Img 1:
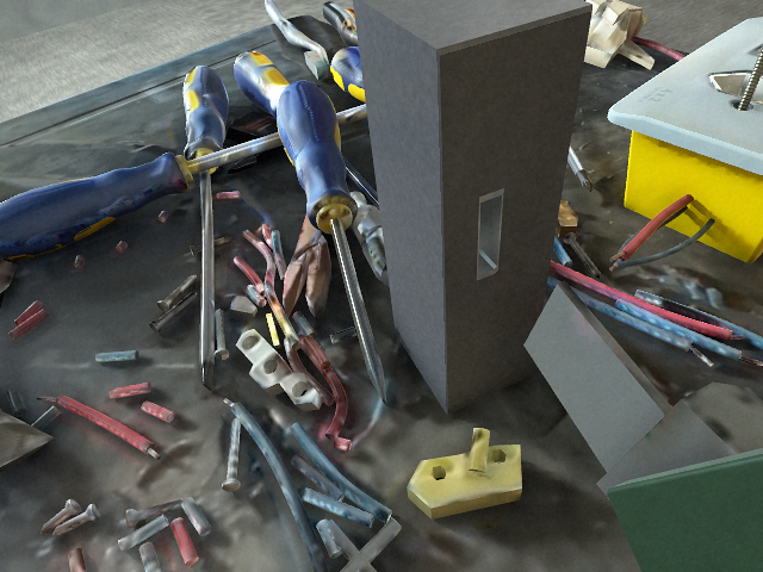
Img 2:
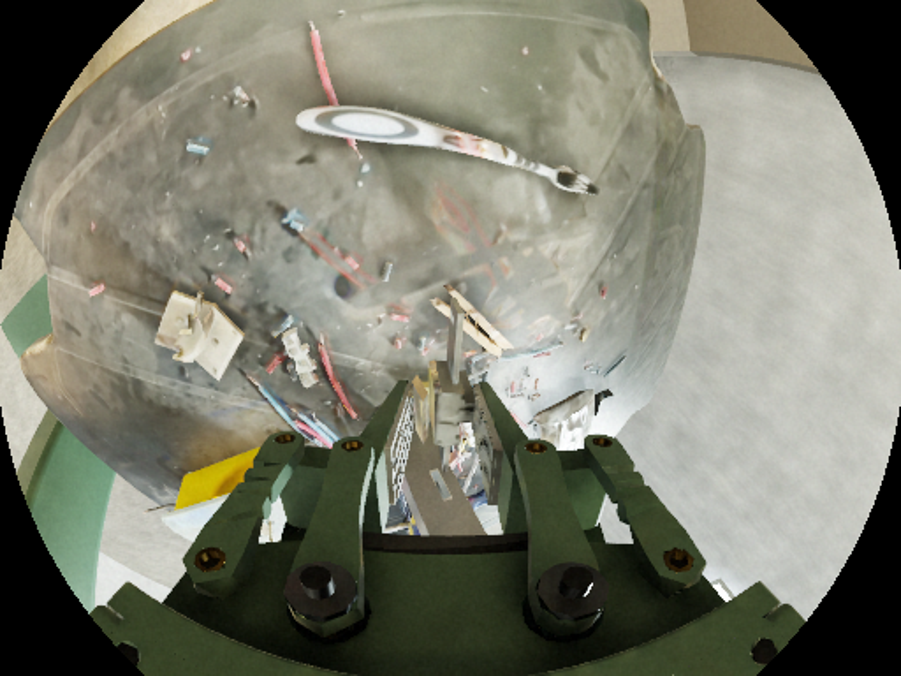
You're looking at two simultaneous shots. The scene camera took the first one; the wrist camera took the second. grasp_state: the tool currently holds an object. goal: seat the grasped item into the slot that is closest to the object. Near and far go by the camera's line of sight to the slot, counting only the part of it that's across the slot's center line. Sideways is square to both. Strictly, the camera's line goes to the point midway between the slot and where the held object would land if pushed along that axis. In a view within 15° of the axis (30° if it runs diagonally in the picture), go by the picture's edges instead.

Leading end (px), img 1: (541, 313)
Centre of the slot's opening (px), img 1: (489, 237)
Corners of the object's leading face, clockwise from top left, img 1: (555, 281), (564, 279), (530, 340), (521, 343)
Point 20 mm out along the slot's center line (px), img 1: (542, 291)
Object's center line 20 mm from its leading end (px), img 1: (604, 392)
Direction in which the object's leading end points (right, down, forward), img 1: [-0.39, -0.69, 0.61]
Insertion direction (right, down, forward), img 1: [-0.41, -0.61, 0.67]
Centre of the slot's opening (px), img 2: (440, 484)
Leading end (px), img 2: (442, 460)
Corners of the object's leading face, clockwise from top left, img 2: (438, 449), (442, 449), (447, 472), (443, 472)
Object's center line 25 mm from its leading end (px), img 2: (444, 431)
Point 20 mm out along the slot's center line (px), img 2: (441, 468)
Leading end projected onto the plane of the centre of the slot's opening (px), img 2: (441, 480)
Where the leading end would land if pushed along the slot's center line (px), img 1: (481, 250)
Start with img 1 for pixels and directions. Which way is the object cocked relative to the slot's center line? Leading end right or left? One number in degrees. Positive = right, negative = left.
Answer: 5
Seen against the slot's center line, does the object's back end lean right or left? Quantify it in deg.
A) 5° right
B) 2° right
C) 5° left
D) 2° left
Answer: C
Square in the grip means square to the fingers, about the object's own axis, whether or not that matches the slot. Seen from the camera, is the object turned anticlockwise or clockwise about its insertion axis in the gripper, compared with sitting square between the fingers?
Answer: Anticlockwise
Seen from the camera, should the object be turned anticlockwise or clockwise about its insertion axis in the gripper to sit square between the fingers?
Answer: Clockwise
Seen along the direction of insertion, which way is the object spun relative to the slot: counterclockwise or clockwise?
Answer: It's spun clockwise.
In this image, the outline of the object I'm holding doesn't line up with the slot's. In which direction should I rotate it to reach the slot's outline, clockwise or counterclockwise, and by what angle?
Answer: Counterclockwise, 14°.
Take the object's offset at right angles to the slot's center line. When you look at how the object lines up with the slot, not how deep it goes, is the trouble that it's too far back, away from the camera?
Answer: Yes
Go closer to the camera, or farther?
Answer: Closer.
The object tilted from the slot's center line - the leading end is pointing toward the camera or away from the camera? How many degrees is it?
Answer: Toward, 3°
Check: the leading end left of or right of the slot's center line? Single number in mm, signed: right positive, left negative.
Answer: -3.2
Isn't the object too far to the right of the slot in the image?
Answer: No
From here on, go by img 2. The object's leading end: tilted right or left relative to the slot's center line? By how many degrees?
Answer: 0°
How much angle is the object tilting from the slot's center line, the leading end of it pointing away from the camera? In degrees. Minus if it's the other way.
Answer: -6
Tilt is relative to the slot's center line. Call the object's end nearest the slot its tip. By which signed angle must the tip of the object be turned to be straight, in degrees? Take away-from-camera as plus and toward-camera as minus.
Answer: +6°
